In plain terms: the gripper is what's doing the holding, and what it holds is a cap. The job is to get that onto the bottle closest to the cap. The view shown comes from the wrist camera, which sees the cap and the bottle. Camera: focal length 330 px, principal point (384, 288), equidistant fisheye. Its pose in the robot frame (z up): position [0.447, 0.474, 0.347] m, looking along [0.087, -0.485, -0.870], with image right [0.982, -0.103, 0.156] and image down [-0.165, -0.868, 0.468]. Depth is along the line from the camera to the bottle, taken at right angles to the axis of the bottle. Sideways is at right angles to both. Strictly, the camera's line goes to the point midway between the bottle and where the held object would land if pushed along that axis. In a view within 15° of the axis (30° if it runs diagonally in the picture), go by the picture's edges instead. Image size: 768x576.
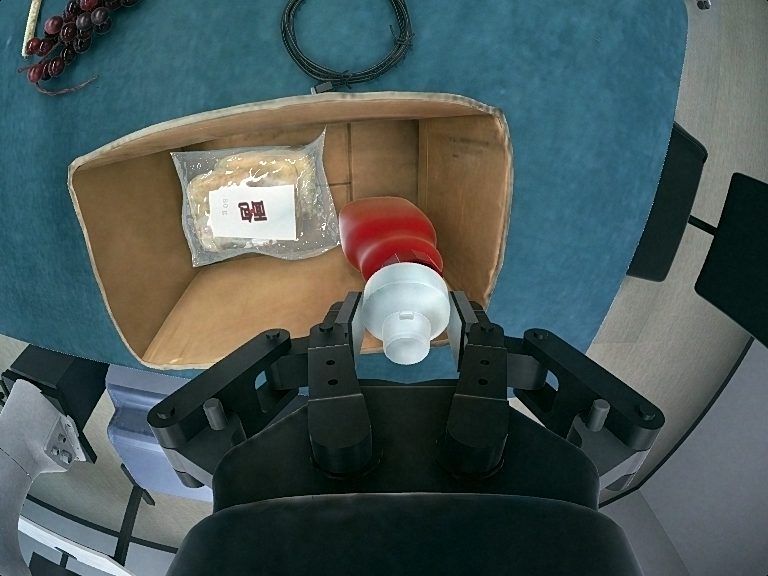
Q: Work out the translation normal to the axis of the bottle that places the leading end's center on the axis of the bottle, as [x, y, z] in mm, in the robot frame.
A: [7.1, -5.2, 0.0]
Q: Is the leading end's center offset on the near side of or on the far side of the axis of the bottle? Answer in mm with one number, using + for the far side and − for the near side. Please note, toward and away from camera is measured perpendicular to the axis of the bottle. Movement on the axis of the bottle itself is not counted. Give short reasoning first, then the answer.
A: Leading end at (405, 296), bottle at (413, 288)
Gap along the axis ≈ 15.3 mm
Pushed straight on, it lands at (399, 282)
Its miss has a component of 11.4 px to the near side
Scale that way ≈ 1.6 px/mm
Offset = 11.4 / 1.6 = 7.1 mm
=> -7.1
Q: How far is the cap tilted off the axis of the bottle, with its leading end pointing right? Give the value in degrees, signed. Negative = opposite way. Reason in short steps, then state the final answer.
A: Leading end at (405, 296)
30 mm back along its center line: (406, 341)
If it were straight, that would be at (421, 331)
The difference has a component of 17.9 px left
At about 2.36 px/mm, that's 17.9 / 2.36 = 7.6 mm
Its back end leans asin(7.6 / 30) = 15° that way, so its leading end points right
=> +15
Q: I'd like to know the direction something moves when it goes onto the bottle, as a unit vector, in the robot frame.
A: [0.00, 0.00, -1.00]
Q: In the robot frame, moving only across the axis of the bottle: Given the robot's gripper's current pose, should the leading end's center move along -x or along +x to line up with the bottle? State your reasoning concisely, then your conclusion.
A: Move right ≈ 5.1 mm, along [0.95, 0.31, 0.00]
Move to the far side ≈ 7.1 mm, along [0.31, -0.95, 0.00]
x: 5.1 × 0.95 + 7.1 × 0.31 = 7.0 mm
=> +x
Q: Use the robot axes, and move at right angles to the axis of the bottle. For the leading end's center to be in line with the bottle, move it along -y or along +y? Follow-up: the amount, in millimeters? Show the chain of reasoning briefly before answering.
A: Move right ≈ 5.1 mm, along [0.95, 0.31, 0.00]
Move to the far side ≈ 7.1 mm, along [0.31, -0.95, 0.00]
y: 5.1 × 0.31 + 7.1 × -0.95 = -5.2 mm
=> 5.2 mm -y
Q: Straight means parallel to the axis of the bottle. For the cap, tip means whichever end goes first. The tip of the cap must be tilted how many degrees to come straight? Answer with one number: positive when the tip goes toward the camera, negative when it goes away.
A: -6°
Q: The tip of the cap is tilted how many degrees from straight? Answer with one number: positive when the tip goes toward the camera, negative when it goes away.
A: +6°
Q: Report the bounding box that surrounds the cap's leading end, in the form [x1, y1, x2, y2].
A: [364, 261, 447, 325]
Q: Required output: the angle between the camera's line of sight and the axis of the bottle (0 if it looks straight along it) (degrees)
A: 32
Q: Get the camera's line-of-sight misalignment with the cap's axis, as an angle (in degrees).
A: 41
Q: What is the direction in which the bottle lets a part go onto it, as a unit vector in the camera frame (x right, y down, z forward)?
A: [-0.16, -0.47, 0.87]
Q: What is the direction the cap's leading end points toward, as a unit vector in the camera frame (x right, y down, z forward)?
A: [0.04, -0.63, 0.78]
